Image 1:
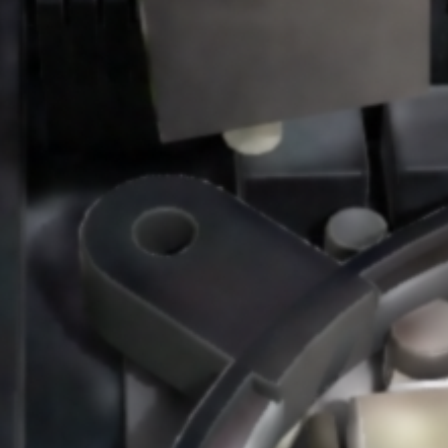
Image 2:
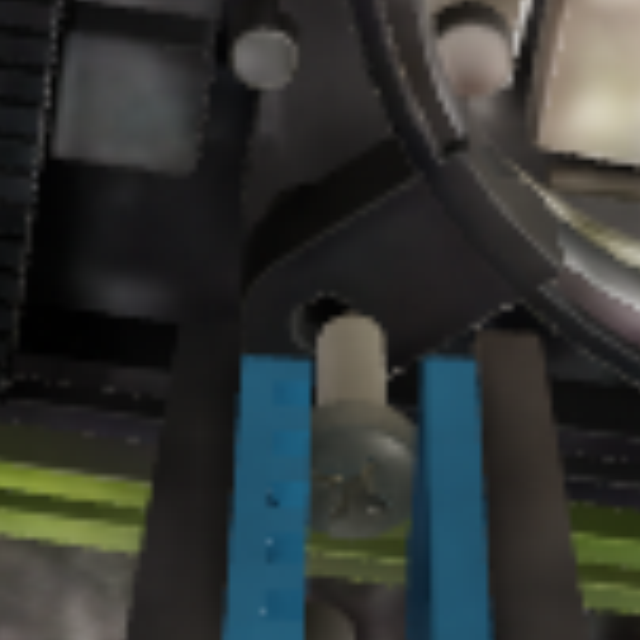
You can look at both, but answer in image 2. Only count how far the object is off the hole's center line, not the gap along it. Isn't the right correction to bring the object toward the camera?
No
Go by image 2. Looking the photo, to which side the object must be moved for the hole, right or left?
Left
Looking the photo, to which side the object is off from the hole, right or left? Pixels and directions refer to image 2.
Right
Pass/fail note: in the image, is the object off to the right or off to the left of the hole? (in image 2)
Off to the right
